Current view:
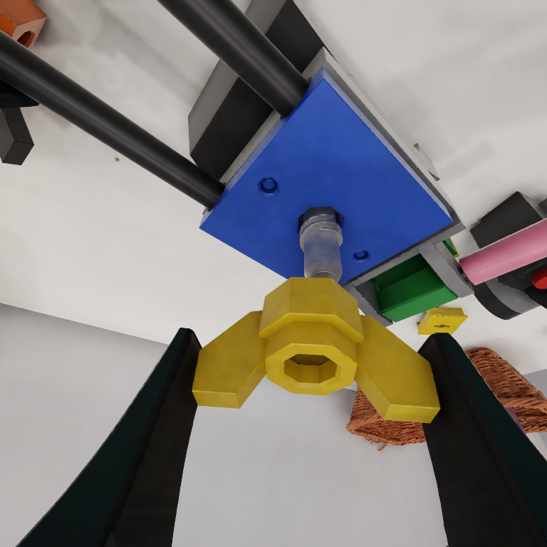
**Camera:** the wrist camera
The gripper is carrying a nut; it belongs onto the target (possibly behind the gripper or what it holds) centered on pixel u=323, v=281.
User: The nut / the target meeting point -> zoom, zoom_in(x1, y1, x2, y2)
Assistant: zoom_in(200, 240, 410, 450)
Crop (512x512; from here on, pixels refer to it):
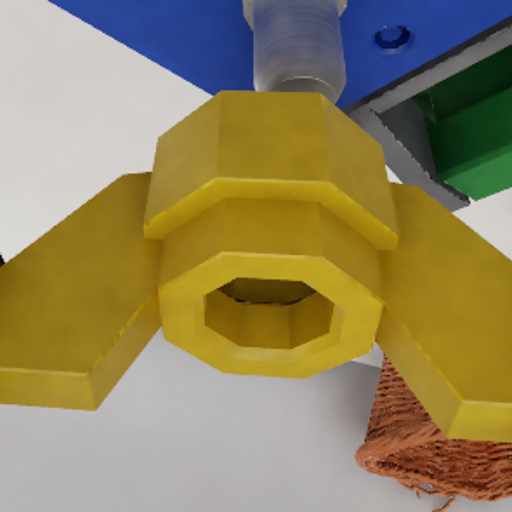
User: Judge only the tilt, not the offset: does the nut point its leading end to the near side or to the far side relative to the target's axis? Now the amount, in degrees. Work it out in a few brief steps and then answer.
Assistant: If it were straight, the nut would be seen about 58° from end-on
It's seen about 46° from end-on
Its rear end leans 58 - 46 = 12° to the near side, so its leading end points to the far side
Final answer: 12° to the far side
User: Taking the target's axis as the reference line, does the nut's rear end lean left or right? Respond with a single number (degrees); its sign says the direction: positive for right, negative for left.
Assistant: 0
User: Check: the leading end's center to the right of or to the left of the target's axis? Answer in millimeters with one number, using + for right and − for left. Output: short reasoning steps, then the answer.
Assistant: Leading end at (266, 170), target at (301, 100)
Gap along the axis ≈ 14.0 mm
Pushed straight on, it lands at (264, 101)
Its miss has a component of 37.1 px left
Scale that way ≈ 5.85 px/mm
Offset = 37.1 / 5.85 = 6.3 mm
Final answer: -6.3
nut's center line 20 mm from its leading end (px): (266, 276)
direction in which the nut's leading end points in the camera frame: [0.09, -0.63, 0.77]
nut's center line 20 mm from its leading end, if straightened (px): (269, 291)
